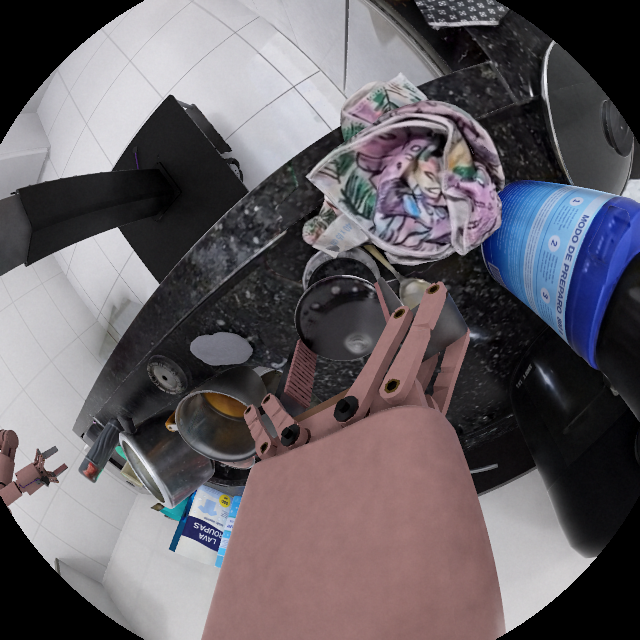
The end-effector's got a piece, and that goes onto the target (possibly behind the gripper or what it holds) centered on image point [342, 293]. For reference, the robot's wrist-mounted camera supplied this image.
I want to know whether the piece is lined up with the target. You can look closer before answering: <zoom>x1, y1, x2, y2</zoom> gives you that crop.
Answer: <zoom>230, 210, 420, 400</zoom>
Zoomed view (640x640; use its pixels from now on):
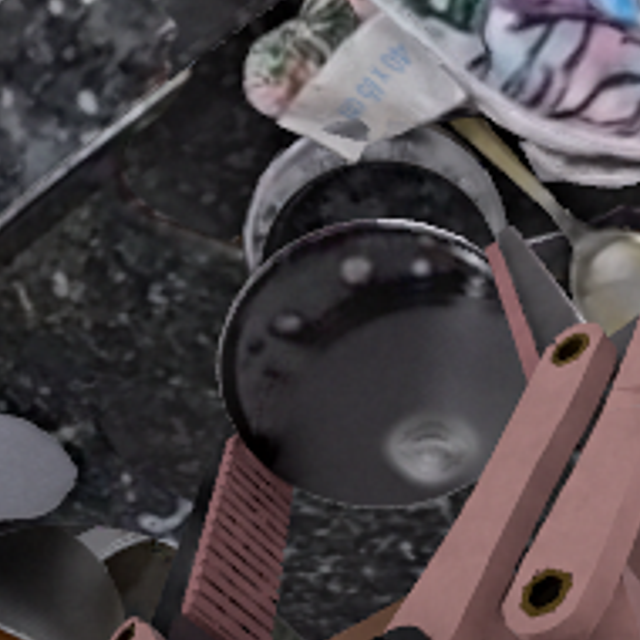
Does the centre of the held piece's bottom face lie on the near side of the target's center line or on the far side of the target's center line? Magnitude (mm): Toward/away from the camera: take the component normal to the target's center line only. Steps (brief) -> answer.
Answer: Leading end at (380, 372), target at (380, 281)
Gap along the axis ≈ 63.0 mm
Pushed straight on, it lands at (379, 260)
Its miss has a component of 20.3 px to the near side
Scale that way ≈ 3.24 px/mm
Offset = 20.3 / 3.24 = 6.3 mm
So: 6.3 mm to the near side
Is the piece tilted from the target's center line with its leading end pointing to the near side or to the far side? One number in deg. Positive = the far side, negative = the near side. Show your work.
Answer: Leading end at (380, 372)
10 mm back along its center line: (380, 395)
If it were straight, that would be at (380, 396)
The difference has a component of 0.4 px to the near side
At about 4.14 px/mm, that's 0.4 / 4.14 = 0.1 mm
Its rear end leans asin(0.1 / 10) = 1° that way, so its leading end points to the far side
So: 1
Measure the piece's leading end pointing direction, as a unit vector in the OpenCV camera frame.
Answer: [0.06, -0.49, 0.87]
